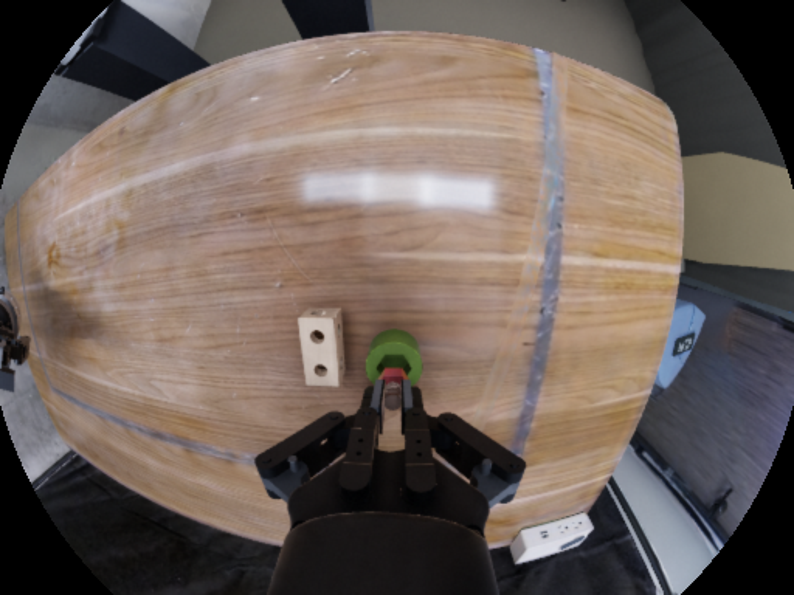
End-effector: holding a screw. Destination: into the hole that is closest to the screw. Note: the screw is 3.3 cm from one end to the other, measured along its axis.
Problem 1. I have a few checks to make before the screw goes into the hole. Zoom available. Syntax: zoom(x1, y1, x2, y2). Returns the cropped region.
zoom(320, 280, 480, 440)
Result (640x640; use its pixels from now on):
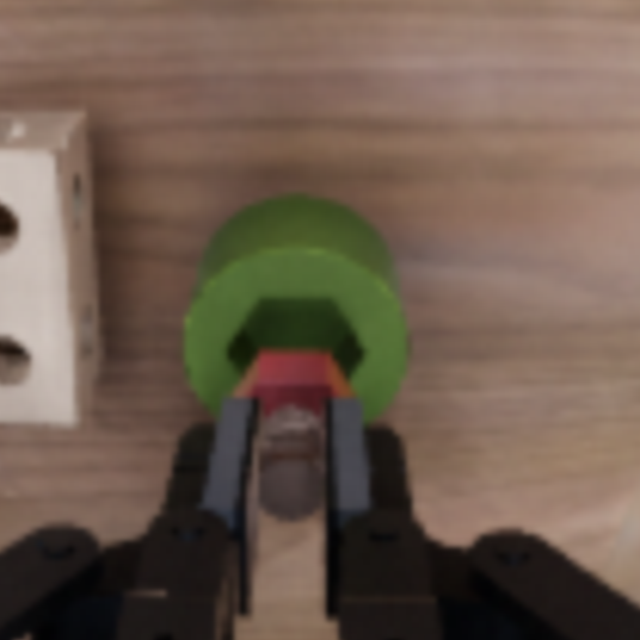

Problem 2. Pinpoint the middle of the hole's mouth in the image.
[295, 353]

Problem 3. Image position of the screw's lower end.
[294, 400]

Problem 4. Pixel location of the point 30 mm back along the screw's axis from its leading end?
[290, 488]

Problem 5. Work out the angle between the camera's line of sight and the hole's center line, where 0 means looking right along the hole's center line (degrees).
28 degrees

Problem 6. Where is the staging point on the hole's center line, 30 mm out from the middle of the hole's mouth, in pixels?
[294, 433]

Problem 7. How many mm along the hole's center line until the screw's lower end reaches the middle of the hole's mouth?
Can't tell exactly at this size: about 4 to 28 mm. A closer look would settle it.

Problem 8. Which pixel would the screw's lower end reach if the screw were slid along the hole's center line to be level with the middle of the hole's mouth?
[294, 380]

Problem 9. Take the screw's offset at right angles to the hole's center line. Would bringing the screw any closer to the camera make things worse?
No

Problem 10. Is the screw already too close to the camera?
No
